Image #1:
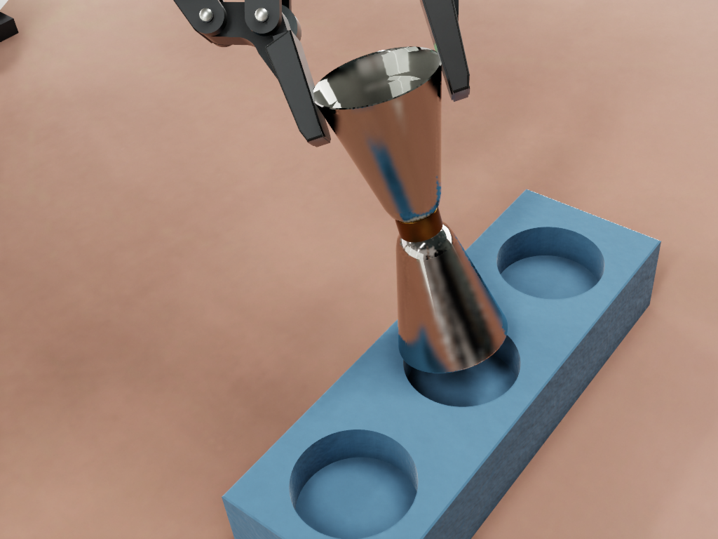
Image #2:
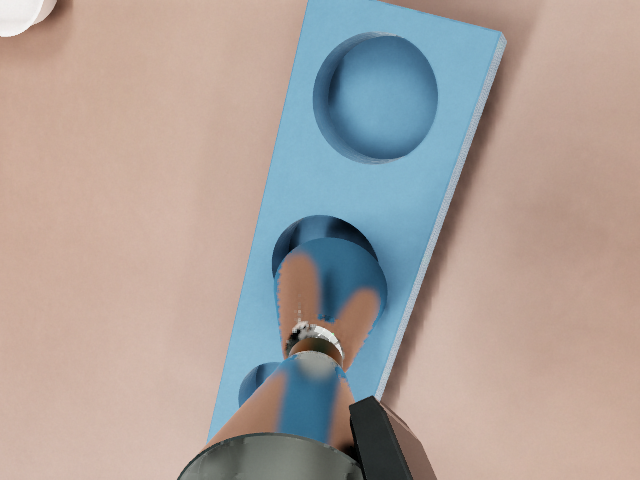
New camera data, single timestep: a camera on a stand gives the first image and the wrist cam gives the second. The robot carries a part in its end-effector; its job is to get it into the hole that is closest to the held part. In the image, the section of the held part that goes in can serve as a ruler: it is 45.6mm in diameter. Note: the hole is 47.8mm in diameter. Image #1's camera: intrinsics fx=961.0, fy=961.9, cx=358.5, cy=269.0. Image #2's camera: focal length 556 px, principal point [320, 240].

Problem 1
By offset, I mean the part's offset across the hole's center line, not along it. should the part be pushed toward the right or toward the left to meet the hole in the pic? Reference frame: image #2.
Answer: toward the left
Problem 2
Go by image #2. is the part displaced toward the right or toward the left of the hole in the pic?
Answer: toward the right
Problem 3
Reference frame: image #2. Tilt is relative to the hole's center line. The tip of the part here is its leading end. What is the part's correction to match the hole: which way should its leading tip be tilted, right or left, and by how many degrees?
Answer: Right, 14.5 degrees
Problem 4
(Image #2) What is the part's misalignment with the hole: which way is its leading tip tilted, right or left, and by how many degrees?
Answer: Left, 14.5 degrees
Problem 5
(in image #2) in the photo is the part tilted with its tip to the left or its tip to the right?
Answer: left
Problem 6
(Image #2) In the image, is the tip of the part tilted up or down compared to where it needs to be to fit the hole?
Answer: up
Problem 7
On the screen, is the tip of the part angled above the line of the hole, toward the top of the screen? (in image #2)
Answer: Yes
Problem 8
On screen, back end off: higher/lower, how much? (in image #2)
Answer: Lower, 4.0°
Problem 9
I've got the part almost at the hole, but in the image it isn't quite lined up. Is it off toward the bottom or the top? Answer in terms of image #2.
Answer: bottom
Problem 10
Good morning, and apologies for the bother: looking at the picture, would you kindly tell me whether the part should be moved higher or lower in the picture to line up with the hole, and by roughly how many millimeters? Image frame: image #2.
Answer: Higher, by 5.3 mm
